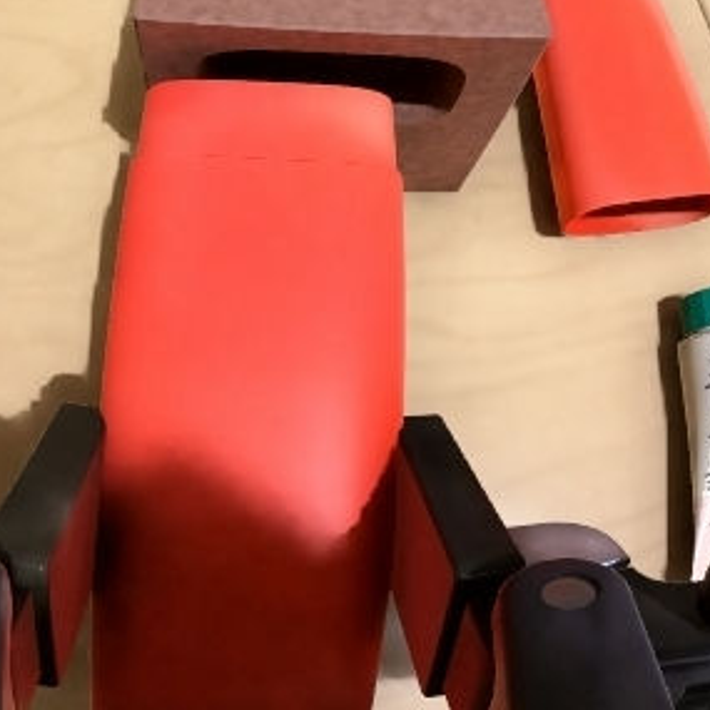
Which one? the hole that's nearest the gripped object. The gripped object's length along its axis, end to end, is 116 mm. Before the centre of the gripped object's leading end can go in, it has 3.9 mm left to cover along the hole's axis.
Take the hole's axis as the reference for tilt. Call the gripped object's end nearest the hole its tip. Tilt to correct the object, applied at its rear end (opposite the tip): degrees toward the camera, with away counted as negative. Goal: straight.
2°
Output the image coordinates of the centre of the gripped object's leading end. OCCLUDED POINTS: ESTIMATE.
(269, 107)
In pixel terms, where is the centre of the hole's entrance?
(330, 91)
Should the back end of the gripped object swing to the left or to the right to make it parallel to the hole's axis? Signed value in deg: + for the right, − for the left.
0
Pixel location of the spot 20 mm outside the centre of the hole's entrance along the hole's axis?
(330, 199)
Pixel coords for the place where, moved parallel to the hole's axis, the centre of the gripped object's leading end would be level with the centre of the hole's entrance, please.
(270, 88)
